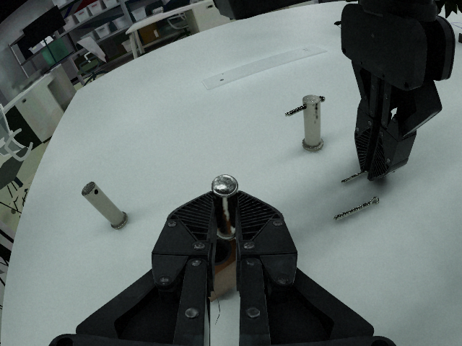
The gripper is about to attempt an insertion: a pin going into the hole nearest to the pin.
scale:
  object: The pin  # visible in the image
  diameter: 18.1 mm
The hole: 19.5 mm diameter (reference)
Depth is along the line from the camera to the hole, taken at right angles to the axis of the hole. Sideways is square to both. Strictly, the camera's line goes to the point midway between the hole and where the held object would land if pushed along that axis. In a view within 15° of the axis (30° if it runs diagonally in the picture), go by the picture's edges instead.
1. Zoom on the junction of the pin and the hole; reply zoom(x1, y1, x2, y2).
zoom(160, 140, 280, 260)
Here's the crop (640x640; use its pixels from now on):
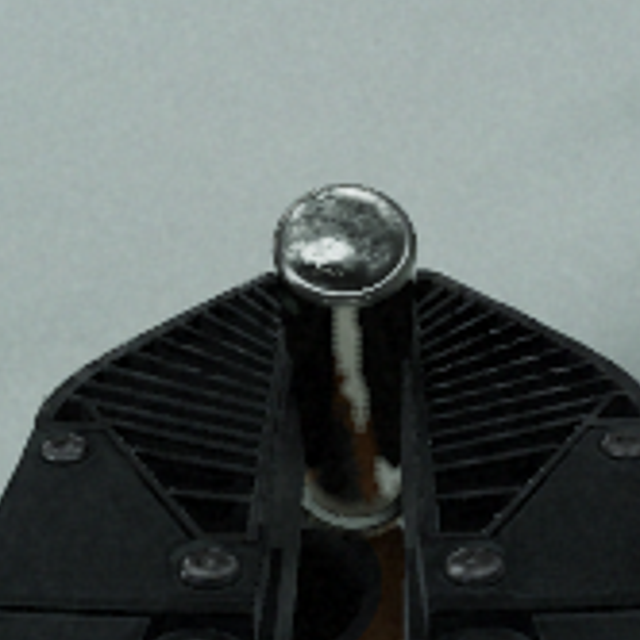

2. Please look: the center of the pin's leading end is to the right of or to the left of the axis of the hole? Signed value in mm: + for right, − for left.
+15.0

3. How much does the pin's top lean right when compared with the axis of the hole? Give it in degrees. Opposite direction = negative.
+8

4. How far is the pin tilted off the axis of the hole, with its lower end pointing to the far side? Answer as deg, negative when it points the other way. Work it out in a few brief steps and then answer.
Lower end at [355, 479]
50 mm back along its center line: [347, 308]
If it were straight, that would be at [238, 256]
The difference has a component of 87.9 px to the near side
At about 7.07 px/mm, that's 87.9 / 7.07 = 12.4 mm
Its top leans asin(12.4 / 50) = 14° that way, so its lower end points to the far side
Answer: +14

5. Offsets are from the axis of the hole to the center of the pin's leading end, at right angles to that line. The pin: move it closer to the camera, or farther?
Closer
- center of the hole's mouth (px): [297, 590]
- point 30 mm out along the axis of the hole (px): [224, 489]
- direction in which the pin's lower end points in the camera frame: [0.00, 0.57, 0.83]
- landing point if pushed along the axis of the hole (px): [366, 500]
